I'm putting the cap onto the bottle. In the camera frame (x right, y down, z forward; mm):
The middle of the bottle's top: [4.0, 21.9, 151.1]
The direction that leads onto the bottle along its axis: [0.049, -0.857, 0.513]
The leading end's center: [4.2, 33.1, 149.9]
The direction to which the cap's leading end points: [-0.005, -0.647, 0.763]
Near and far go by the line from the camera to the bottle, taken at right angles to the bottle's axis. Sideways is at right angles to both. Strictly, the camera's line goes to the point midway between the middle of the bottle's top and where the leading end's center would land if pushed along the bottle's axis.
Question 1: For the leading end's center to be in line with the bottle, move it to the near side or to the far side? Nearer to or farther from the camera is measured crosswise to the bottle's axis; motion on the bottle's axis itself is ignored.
Near side
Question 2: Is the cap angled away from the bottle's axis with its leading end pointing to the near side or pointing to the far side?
Far side
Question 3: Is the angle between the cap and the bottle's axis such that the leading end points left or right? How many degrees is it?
Left, 3 deg
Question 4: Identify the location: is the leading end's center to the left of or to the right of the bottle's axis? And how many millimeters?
Right, 0.6 mm
